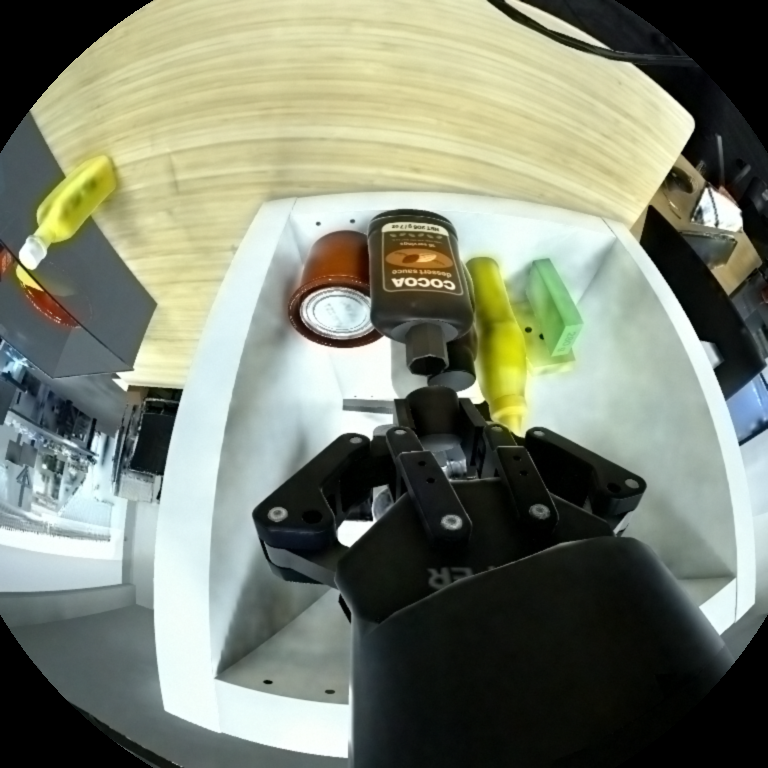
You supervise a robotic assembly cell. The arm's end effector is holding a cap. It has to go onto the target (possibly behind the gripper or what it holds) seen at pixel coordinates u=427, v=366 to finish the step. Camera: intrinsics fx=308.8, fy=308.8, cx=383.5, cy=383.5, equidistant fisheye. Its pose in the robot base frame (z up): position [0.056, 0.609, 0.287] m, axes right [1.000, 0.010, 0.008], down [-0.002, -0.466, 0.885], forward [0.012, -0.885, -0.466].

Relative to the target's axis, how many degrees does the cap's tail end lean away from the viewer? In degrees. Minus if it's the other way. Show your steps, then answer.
If it were straight, the cap would be seen about 65° from end-on
It's seen about 62° from end-on
Its tail end leans 65 - 62 = 3° toward the viewer, so its leading end points away from the viewer
=> -3
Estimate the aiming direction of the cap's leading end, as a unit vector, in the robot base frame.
[-0.01, -0.06, -1.00]
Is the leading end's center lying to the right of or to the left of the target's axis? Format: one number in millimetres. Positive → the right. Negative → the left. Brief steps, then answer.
Leading end at [431, 399], target at [427, 366]
Gap along the axis ≈ 21.4 mm
Pushed straight on, it lands at [428, 366]
Its miss has a component of 0.2 px to the right
Scale that way ≈ 1.69 px/mm
Offset = 0.2 / 1.69 = 0.1 mm
=> 0.1
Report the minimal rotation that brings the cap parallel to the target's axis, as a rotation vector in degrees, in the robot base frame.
[4, 0, 0]
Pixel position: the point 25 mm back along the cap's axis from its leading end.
[435, 441]
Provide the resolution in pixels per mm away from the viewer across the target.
0.9
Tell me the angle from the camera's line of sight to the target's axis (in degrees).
59°
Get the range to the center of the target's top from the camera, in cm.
18.3 cm
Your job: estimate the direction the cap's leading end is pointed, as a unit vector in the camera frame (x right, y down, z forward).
[-0.02, -0.85, 0.52]
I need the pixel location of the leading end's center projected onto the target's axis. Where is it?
[430, 399]
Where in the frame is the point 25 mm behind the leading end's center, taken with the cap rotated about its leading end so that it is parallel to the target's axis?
[434, 442]
